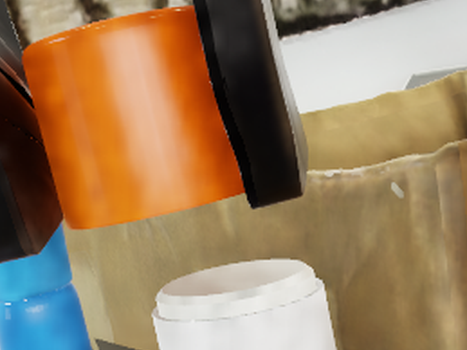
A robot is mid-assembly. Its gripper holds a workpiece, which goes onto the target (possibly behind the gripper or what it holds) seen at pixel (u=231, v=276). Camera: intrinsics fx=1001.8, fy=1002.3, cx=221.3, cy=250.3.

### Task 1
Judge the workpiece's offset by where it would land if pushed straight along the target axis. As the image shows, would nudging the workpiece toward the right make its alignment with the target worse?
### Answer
No
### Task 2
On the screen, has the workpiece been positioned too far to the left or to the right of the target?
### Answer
It has been positioned too far to the left.
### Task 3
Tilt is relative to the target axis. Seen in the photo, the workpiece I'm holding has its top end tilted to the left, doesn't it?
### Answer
Yes
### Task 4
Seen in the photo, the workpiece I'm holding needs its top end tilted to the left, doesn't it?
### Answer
No
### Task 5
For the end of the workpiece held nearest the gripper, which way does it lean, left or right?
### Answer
left
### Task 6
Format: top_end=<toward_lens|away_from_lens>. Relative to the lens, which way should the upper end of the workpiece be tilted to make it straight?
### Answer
top_end=toward_lens
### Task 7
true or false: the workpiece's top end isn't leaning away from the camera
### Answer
false
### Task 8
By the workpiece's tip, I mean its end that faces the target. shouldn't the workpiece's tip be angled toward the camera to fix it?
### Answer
no
